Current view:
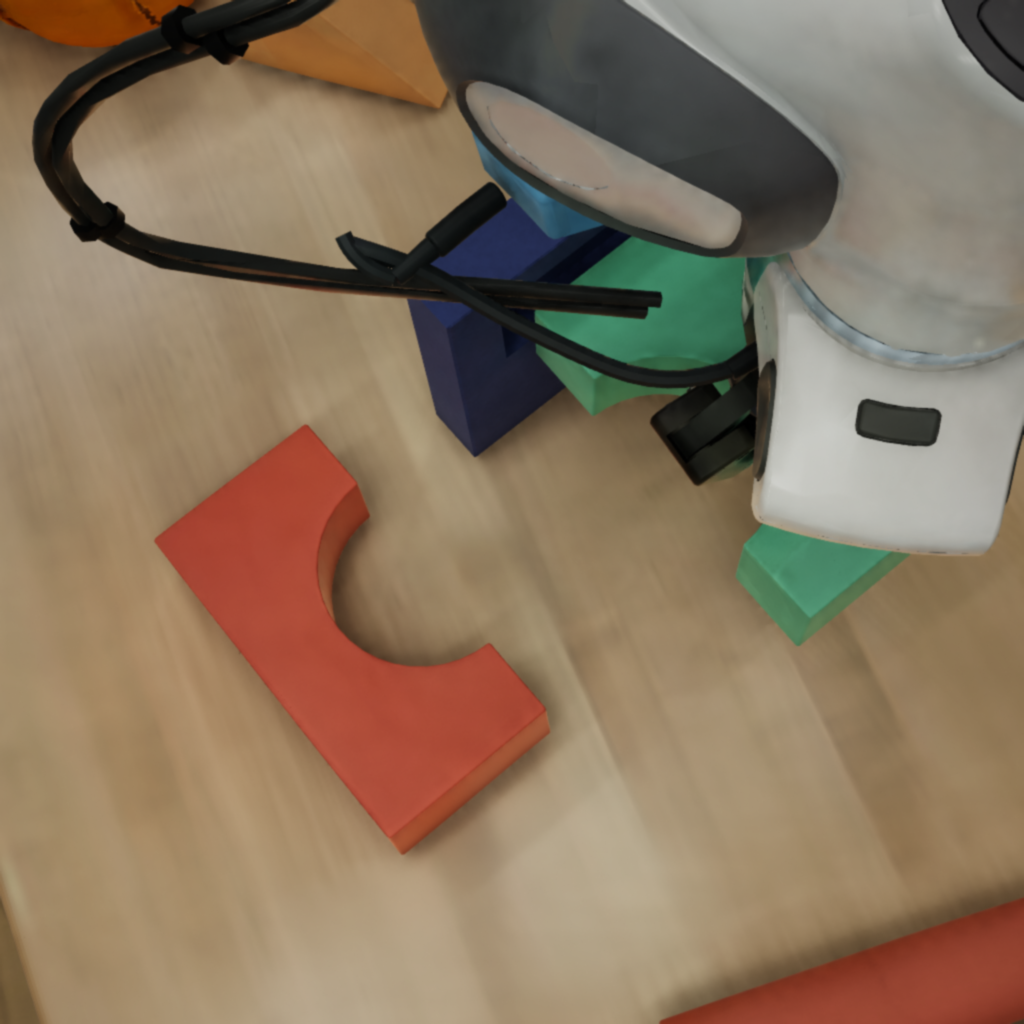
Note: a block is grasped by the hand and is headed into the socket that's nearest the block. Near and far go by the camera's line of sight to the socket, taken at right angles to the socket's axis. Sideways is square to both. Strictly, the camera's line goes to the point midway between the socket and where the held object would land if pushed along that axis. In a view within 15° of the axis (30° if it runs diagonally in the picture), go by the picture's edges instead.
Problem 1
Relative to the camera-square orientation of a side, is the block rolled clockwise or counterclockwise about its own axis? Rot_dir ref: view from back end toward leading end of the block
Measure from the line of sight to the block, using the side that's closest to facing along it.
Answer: clockwise
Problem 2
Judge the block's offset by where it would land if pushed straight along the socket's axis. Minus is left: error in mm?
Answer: 7 mm
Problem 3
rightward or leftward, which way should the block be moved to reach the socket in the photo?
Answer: leftward
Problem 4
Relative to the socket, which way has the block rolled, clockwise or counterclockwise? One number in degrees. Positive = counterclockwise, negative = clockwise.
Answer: 0
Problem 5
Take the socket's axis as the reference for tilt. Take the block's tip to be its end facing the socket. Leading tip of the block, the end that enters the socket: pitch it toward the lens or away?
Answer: Away
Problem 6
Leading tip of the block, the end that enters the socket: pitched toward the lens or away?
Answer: Toward the lens
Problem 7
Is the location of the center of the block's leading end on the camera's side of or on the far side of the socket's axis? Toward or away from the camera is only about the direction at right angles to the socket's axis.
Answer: far side
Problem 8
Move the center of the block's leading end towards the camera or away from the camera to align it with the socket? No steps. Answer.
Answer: towards
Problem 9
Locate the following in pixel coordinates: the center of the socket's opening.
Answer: (583, 272)
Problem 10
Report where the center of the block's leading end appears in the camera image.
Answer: (609, 272)
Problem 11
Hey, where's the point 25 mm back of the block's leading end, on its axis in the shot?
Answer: (652, 319)
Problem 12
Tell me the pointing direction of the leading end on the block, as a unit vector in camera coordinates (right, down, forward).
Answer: [-0.63, -0.73, 0.27]
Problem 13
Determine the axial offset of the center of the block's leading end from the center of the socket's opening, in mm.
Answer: 2
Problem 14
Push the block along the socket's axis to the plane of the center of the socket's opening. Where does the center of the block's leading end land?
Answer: (606, 269)
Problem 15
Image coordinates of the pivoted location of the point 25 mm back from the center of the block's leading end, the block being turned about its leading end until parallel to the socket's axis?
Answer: (653, 317)
